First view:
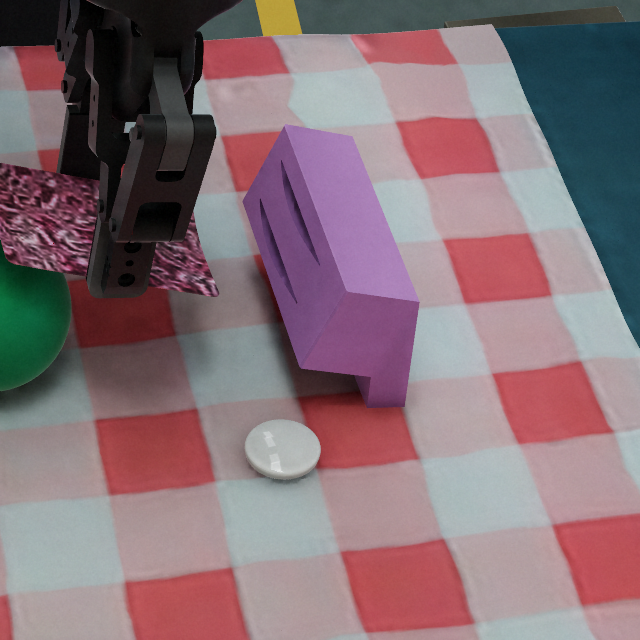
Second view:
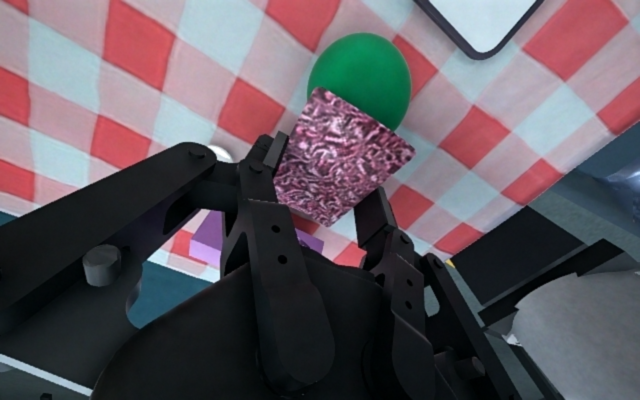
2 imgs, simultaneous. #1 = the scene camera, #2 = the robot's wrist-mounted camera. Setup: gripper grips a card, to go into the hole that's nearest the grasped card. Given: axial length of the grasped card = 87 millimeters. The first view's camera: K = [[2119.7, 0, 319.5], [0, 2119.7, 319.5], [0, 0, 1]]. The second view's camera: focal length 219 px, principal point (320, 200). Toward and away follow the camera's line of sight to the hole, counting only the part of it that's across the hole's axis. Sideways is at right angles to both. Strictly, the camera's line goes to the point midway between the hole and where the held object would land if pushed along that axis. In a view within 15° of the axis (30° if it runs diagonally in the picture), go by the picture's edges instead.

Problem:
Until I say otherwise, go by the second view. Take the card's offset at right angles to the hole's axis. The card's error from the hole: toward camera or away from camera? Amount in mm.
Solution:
Away from camera, 3.8 mm.
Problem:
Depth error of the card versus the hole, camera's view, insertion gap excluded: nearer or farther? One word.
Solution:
farther
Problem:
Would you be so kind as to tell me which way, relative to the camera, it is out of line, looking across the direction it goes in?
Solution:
Away from the camera
